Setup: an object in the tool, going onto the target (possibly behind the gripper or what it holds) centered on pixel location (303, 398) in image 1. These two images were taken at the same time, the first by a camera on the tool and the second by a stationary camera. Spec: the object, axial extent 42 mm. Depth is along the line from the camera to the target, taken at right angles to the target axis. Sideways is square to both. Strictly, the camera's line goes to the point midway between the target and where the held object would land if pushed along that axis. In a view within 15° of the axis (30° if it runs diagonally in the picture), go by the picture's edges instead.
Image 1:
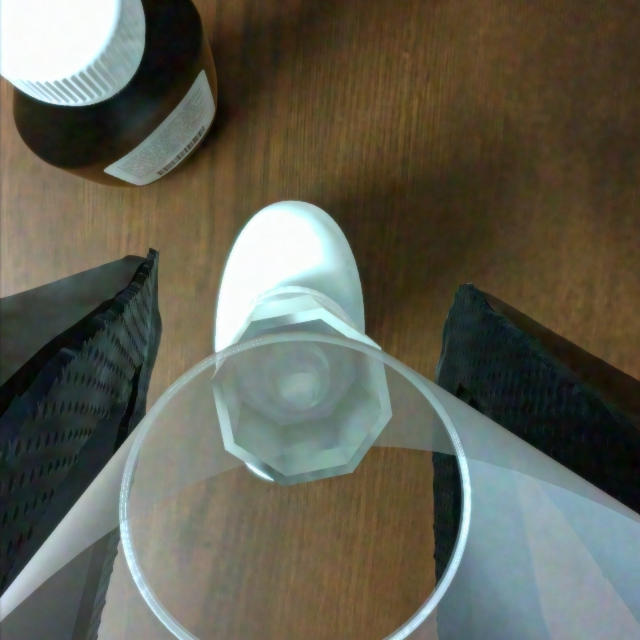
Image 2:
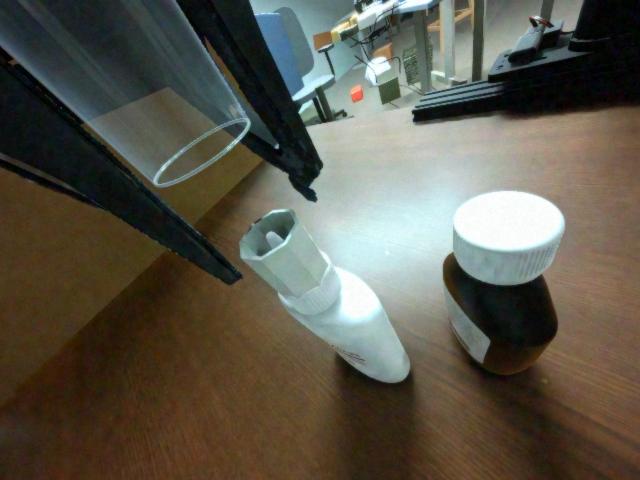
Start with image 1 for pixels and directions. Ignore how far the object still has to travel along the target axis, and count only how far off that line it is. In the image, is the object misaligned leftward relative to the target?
Yes
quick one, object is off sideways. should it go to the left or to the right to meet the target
to the right
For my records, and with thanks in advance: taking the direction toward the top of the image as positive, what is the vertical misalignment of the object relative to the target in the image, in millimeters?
-2 mm
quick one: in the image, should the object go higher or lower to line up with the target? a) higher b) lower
a
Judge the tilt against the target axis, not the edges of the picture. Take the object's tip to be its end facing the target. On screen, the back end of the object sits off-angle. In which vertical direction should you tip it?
Down
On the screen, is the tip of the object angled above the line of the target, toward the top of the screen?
No
